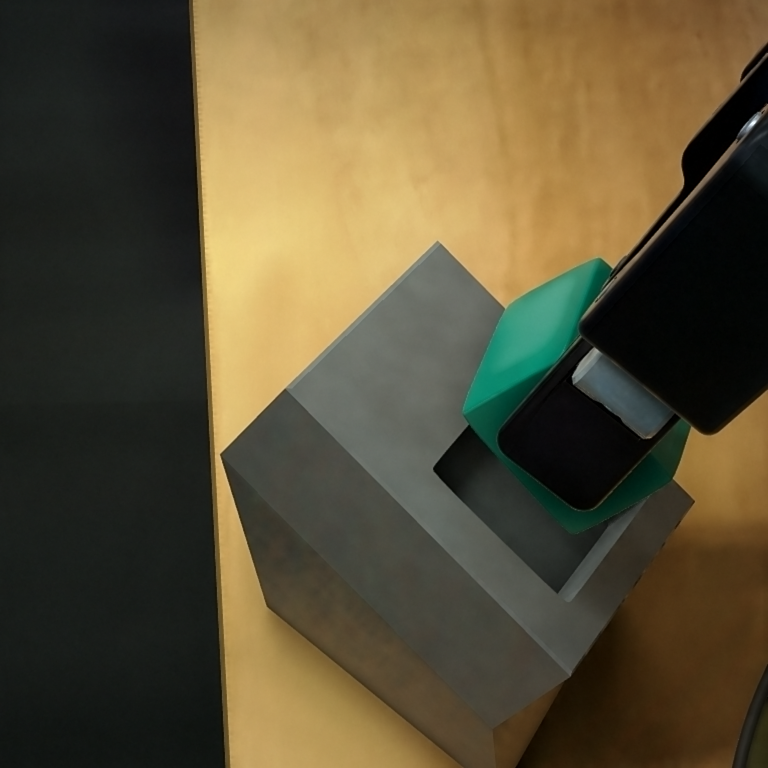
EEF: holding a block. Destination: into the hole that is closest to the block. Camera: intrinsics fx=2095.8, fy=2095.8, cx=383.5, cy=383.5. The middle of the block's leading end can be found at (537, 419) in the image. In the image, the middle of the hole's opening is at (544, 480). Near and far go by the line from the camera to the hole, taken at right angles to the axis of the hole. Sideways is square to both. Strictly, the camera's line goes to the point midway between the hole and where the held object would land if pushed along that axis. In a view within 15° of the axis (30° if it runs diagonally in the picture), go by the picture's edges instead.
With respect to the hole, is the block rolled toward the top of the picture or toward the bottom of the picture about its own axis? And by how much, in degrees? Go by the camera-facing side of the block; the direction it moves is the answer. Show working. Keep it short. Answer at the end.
Across its leading end, its midline runs from (481, 356) to (592, 482)
Matched to the hole, that would run from (487, 347) to (587, 491)
So it's rolled about 10° toward the bottom of the picture
So: down, 10 degrees
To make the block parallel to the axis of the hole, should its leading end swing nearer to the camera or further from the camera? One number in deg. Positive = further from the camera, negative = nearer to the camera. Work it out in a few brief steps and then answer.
Leading end at (537, 419)
10 mm back along its center line: (578, 399)
If it were straight, that would be at (568, 394)
The difference has a component of 6.2 px further from the camera
At about 3.63 px/mm, that's 6.2 / 3.63 = 1.7 mm
Its back end leans asin(1.7 / 10) = 10° that way, so its leading end points nearer to the camera
So: 10
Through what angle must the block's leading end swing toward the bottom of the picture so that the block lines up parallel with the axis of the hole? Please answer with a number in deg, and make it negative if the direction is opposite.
11
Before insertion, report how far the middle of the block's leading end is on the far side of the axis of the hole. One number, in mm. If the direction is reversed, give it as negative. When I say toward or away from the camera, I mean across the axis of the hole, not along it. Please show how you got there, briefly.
Leading end at (537, 419), hole at (544, 480)
Gap along the axis ≈ 13.9 mm
Pushed straight in, it lands at (496, 454)
Its miss has a component of 19.8 px nearer to the camera
Scale that way ≈ 3.62 px/mm
Offset = 19.8 / 3.62 = 5.5 mm
So: -5.5
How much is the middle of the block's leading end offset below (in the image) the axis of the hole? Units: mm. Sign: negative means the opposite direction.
-9.7
